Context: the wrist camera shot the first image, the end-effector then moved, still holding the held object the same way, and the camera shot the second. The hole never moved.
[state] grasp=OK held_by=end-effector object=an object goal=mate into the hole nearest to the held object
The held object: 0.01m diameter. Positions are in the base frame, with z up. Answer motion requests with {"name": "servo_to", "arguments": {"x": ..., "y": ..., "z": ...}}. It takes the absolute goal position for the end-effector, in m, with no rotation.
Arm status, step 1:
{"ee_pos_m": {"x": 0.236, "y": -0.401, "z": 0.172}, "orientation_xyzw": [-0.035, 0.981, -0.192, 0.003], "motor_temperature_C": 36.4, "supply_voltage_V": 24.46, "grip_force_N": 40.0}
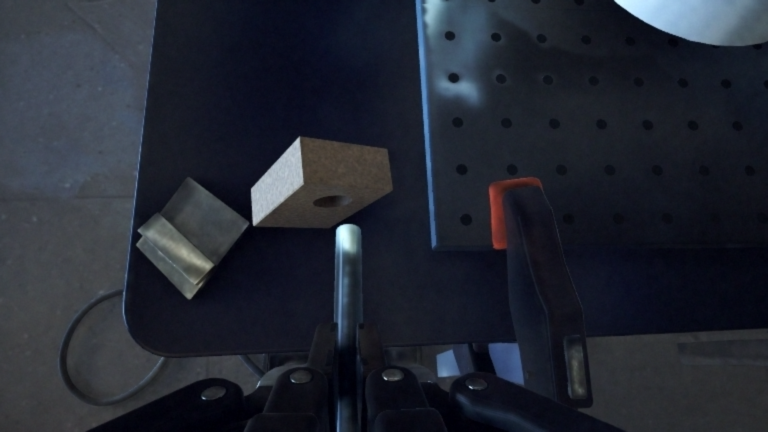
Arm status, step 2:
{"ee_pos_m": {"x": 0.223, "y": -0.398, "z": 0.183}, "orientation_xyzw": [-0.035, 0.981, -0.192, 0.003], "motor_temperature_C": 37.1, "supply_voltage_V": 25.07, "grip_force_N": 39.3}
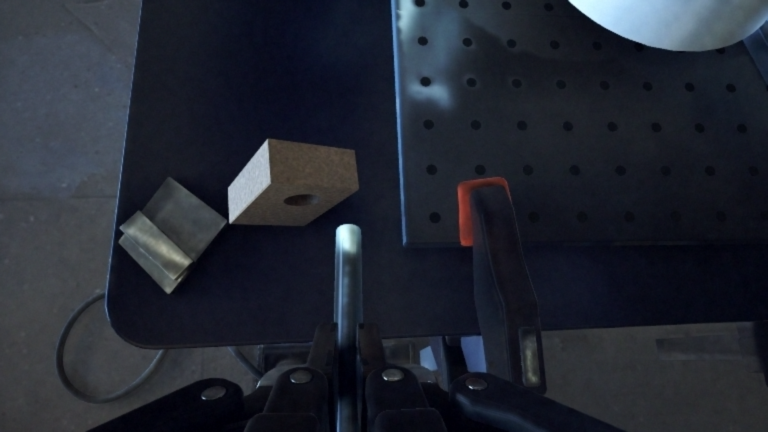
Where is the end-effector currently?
{"x": 0.223, "y": -0.398, "z": 0.183}

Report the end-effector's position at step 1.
{"x": 0.236, "y": -0.401, "z": 0.172}
